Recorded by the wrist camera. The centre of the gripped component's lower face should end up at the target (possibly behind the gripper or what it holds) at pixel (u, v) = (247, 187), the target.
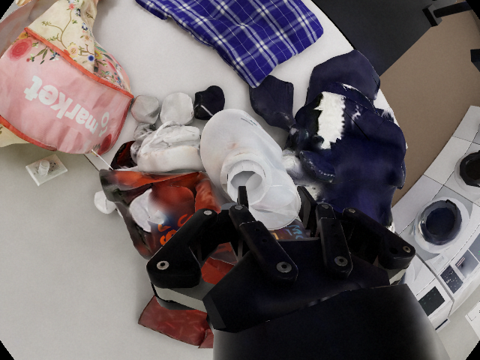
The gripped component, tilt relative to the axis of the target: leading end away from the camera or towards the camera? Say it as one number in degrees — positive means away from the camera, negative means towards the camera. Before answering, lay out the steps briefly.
If it were straight, the gripped component would be seen about 26° from end-on
It's seen about 31° from end-on
Its tail end leans 31 - 26 = 5° away from the camera, so its leading end points towards the camera
Answer: -5
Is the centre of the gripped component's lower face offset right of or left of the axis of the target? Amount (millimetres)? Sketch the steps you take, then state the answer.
Leading end at x=269, y=192, target at x=247, y=187
Gap along the axis ≈ 22.0 mm
Pushed straight on, it lands at x=266, y=183
Its miss has a component of 19.7 px right
Scale that way ≈ 1.02 px/mm
Offset = 19.7 / 1.02 = 19.3 mm
Answer: 19.3 mm right
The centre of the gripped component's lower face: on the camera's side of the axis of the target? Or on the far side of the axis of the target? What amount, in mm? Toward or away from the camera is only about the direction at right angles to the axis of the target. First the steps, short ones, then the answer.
Leading end at x=269, y=192, target at x=247, y=187
Gap along the axis ≈ 22.0 mm
Pushed straight on, it lands at x=266, y=183
Its miss has a component of 0.6 px towards the camera
Scale that way ≈ 0.94 px/mm
Offset = 0.6 / 0.94 = 0.6 mm
Answer: 0.6 mm to the camera's side
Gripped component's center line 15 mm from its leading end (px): x=272, y=201
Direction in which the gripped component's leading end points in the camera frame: [-0.02, -0.45, 0.89]
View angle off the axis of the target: 23°
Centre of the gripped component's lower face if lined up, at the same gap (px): x=248, y=197
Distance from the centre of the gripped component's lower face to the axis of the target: 19.3 mm
